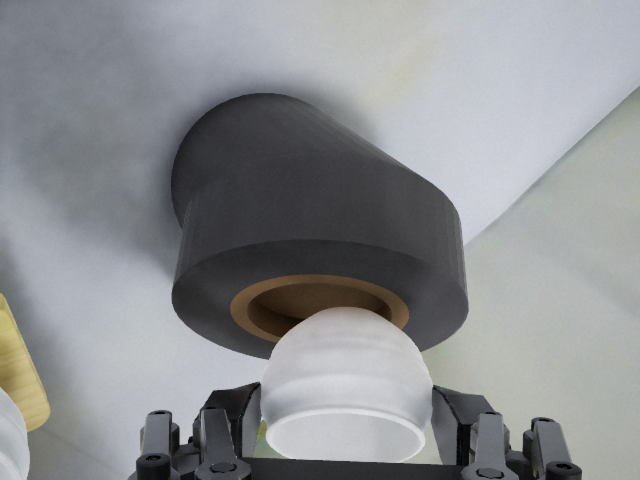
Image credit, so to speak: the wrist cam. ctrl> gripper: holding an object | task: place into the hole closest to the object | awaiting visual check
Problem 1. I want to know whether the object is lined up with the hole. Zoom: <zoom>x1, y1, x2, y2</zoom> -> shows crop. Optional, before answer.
<zoom>200, 130, 550, 480</zoom>
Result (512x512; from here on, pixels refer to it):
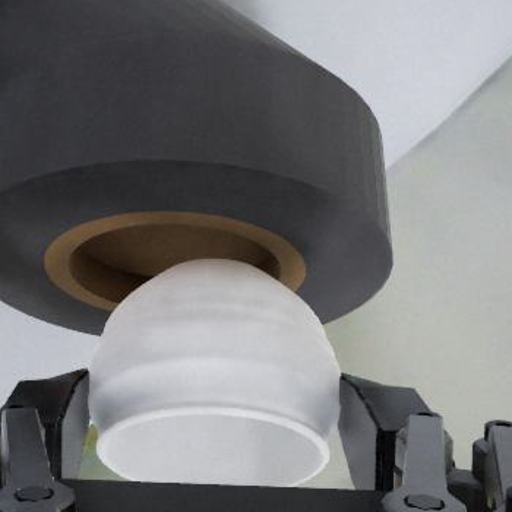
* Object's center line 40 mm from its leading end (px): [212, 437]
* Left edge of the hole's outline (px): [68, 269]
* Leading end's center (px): [215, 288]
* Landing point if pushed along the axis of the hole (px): [215, 272]
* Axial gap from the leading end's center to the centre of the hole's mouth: 4.6 mm
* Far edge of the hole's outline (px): [175, 312]
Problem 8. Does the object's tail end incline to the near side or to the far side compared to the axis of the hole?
Near side
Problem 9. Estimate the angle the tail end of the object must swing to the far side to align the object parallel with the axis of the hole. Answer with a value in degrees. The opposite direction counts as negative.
7
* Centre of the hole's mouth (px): [174, 272]
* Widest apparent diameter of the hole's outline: 213 px
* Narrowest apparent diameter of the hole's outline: 88 px
